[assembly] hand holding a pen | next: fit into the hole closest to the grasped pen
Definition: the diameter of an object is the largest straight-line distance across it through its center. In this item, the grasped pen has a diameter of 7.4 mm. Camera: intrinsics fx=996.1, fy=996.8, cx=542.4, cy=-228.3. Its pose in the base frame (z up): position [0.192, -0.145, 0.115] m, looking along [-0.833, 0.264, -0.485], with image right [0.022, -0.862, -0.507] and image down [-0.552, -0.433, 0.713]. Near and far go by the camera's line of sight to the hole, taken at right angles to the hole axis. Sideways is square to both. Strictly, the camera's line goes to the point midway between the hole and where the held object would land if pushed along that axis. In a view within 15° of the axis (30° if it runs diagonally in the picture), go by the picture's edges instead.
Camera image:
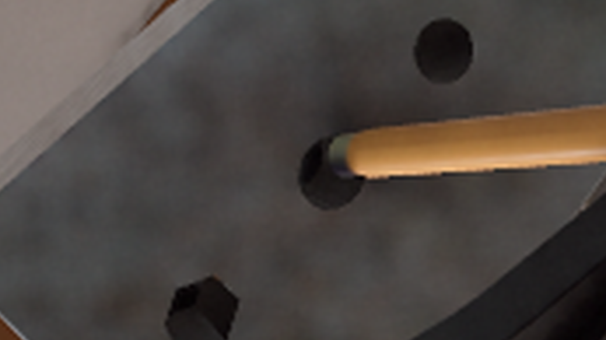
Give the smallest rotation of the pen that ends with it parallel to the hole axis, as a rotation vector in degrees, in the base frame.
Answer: [-11, -16, 14]
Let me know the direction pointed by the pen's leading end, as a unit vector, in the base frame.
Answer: [-0.63, 0.71, 0.32]
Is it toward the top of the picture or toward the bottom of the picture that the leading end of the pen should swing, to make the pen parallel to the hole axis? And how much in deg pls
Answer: up, 14°
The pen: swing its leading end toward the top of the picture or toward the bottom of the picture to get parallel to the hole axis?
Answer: up
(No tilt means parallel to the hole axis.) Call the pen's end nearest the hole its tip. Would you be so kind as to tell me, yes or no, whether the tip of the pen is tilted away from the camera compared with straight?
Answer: No
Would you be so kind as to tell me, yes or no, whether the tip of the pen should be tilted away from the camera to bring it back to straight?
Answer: Yes
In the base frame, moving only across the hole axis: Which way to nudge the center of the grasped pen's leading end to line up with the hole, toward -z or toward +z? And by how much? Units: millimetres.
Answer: +z, 2.5 mm
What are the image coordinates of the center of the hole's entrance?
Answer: [333, 172]
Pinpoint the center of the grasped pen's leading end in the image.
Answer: [338, 155]
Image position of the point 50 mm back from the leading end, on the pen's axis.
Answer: [573, 135]
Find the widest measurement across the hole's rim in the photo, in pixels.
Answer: 78 px
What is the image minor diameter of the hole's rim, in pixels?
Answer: 66 px
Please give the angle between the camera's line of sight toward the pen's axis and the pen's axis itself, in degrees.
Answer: 41°
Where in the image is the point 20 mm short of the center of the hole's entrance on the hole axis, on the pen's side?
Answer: [375, 187]
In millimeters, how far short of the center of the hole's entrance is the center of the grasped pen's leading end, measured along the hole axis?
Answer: 1.0 mm
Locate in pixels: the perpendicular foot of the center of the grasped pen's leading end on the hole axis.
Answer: [335, 172]
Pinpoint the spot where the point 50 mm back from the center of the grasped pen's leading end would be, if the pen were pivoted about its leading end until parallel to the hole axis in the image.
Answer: [466, 197]
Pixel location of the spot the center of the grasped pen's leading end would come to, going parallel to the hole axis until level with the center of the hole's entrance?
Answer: [336, 155]
